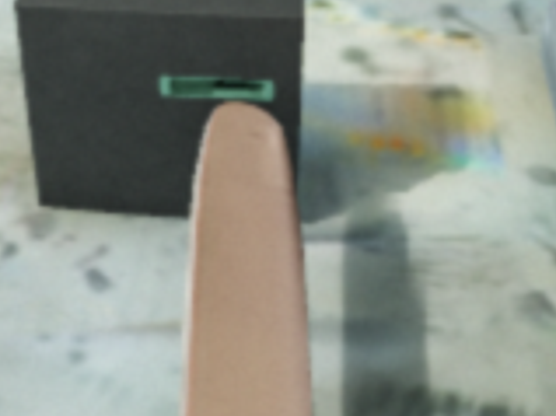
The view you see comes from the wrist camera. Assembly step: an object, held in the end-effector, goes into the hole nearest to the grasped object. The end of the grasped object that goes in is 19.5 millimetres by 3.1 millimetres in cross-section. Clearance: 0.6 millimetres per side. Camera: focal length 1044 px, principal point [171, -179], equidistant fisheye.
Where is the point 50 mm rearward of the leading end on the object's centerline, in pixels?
[248, 294]
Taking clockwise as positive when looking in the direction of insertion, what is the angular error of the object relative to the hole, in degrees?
21°
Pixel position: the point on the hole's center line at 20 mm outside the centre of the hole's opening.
[206, 145]
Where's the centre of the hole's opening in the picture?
[216, 88]
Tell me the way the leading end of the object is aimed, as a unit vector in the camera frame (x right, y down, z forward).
[0.05, -0.42, 0.91]
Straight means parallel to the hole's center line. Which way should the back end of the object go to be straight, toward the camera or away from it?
Toward the camera, by 4°.
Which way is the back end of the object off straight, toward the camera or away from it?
Away from the camera, by 4°.
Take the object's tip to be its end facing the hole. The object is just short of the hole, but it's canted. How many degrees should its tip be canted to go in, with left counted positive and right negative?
-5°
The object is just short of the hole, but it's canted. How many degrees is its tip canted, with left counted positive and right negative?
+5°
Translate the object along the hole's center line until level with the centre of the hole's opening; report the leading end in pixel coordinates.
[248, 87]
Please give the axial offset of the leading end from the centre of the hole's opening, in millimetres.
8 mm
